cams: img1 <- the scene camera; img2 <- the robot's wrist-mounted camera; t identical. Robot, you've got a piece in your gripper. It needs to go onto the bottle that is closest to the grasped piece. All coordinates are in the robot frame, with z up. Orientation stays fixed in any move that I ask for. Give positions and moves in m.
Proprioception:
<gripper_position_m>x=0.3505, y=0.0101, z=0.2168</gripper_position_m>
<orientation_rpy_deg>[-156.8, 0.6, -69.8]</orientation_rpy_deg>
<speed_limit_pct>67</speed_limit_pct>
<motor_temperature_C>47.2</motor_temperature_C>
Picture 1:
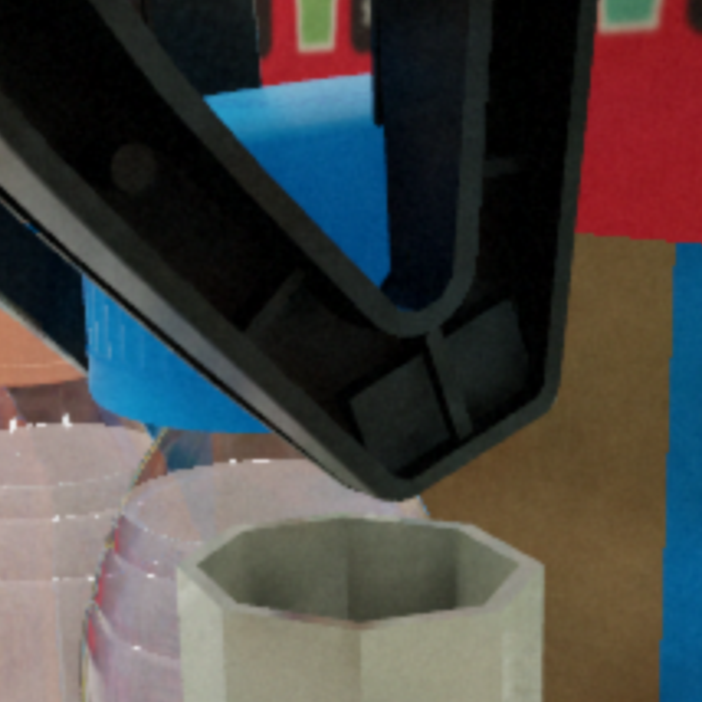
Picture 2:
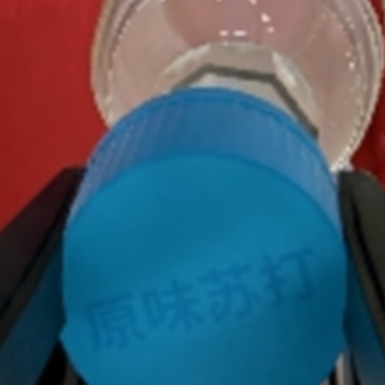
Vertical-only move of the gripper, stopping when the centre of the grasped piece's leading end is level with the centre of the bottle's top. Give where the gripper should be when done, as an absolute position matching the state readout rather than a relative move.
x=0.3505, y=0.0101, z=0.2013
